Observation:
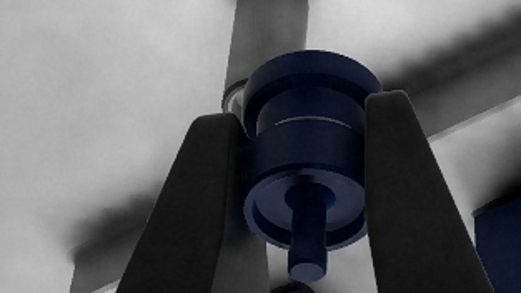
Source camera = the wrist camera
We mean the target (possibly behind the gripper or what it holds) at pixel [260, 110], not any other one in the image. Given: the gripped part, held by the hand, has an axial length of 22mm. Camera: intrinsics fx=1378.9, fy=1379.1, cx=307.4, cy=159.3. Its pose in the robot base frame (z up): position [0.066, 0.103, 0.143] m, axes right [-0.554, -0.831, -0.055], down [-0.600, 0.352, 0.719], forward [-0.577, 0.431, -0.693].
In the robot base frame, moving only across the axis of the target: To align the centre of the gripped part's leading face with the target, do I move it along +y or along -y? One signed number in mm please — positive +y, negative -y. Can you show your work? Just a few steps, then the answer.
Move right ≈ -5.3 mm, along [-0.62, -0.79, 0.00]
Move to the far side ≈ 4.3 mm, along [-0.79, 0.62, 0.00]
y: -5.3 × -0.79 + 4.3 × 0.62 = 6.9 mm
Answer: 6.9

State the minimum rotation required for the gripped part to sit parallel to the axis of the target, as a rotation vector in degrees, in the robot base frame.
[0, 3, 0]

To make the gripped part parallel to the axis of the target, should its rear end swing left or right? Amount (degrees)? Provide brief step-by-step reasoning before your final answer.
Leading end at (313, 98)
20 mm back along its center line: (307, 253)
If it were straight, that would be at (302, 247)
The difference has a component of 5.9 px right
At about 10.85 px/mm, that's 5.9 / 10.85 = 0.5 mm
Its rear end leans asin(0.5 / 20) = 1° that way, so its leading end points left
Answer: 1 deg left

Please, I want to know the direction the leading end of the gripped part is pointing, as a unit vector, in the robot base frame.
[0.04, 0.00, -1.00]

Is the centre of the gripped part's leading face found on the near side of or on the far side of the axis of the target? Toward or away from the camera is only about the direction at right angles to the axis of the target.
near side

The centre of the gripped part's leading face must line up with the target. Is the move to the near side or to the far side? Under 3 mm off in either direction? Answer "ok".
far side

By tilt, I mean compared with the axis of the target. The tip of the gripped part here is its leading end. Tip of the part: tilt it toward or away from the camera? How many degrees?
Away, 2°
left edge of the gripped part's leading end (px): (243, 92)
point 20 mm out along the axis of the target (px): (244, 256)
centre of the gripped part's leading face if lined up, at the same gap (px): (259, 123)
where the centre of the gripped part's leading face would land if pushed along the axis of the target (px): (314, 85)
